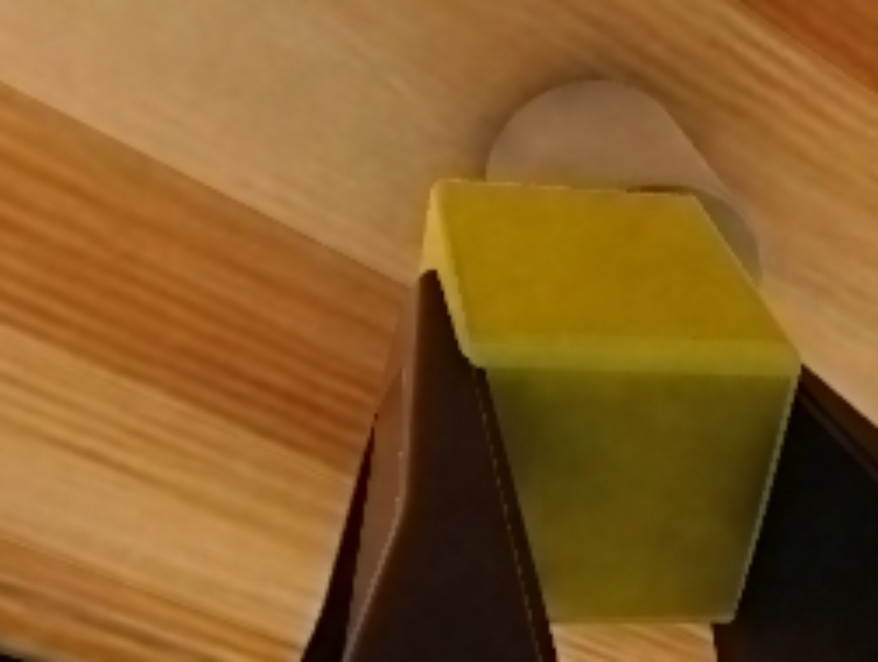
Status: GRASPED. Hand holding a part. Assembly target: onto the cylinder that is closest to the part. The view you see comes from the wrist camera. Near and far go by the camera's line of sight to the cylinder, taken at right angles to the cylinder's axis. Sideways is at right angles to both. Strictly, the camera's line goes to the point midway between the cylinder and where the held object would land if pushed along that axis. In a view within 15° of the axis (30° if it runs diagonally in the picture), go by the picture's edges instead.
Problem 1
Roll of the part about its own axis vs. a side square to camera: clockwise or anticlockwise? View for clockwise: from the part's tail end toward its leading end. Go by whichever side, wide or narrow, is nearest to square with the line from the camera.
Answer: Clockwise

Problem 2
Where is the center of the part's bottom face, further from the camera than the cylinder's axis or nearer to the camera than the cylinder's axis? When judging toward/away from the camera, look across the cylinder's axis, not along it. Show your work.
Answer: Leading end at (545, 302), cylinder at (648, 294)
Gap along the axis ≈ 2.2 mm
Pushed straight on, it lands at (541, 291)
Its miss has a component of 47.9 px nearer to the camera
Scale that way ≈ 7.43 px/mm
Offset = 47.9 / 7.43 = 6.4 mm
So: Nearer

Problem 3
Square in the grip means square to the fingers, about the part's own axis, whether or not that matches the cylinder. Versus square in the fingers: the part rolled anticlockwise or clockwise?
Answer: Anticlockwise

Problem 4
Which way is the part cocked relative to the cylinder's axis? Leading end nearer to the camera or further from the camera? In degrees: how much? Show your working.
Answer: If it were straight, the part would be seen about 36° from end-on
It's seen about 35° from end-on
Its tail end leans 36 - 35 = 1° nearer to the camera, so its leading end points further from the camera
So: 1° further

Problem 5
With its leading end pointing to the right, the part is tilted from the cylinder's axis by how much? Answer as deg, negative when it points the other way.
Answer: 1

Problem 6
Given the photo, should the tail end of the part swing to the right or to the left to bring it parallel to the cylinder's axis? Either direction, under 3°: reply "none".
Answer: none

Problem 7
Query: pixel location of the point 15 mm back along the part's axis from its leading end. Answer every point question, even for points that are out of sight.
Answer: (575, 391)

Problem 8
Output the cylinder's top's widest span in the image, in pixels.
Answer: 252

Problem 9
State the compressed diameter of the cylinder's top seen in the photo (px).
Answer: 208

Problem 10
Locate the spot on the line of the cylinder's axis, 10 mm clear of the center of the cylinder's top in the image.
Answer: (677, 348)

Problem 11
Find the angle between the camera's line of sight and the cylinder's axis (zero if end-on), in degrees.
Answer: 38

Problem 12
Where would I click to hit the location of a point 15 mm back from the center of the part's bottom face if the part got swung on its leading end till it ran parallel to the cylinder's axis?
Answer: (578, 393)
